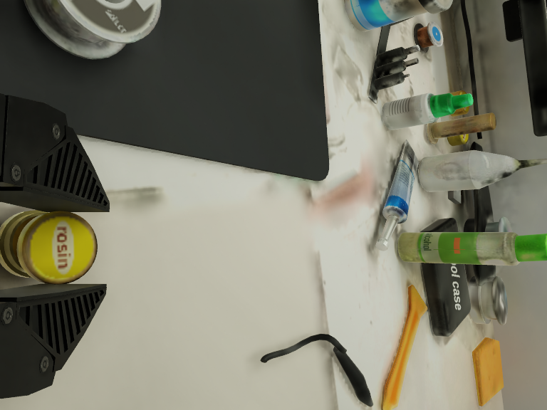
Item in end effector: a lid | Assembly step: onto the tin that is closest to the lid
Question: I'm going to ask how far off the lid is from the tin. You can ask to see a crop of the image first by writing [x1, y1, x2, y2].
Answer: [0, 170, 140, 310]
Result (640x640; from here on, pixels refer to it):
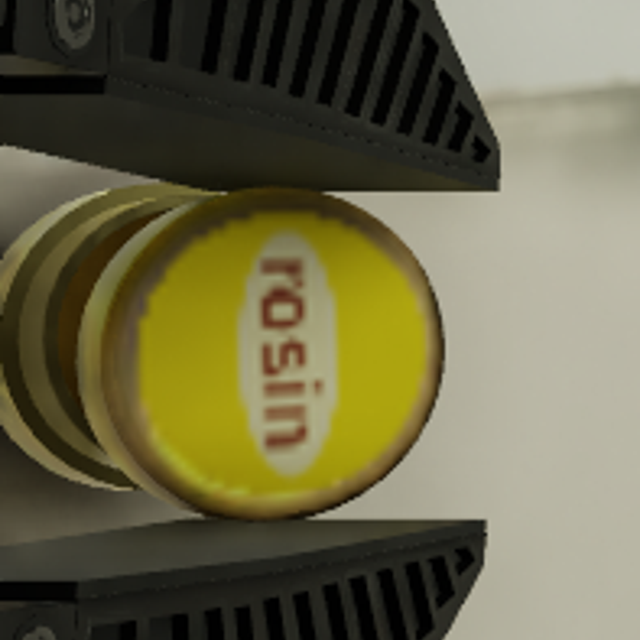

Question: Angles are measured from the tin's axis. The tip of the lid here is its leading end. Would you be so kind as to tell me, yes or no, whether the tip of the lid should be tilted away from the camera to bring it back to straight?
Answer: No

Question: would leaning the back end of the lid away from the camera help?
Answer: yes

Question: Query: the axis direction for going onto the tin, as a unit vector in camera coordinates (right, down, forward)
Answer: [-0.73, 0.08, 0.68]

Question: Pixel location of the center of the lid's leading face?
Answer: (254, 354)

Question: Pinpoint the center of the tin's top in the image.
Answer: (194, 334)

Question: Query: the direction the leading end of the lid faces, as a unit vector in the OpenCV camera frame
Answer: [-0.68, 0.07, 0.73]

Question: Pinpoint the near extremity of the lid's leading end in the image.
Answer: (76, 365)

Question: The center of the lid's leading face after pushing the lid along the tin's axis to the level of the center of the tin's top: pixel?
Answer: (196, 357)

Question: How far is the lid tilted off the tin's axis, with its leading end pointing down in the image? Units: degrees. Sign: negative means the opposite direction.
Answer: 0

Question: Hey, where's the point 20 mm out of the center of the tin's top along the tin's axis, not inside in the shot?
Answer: (285, 327)

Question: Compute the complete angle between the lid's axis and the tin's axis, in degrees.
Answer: 4 degrees
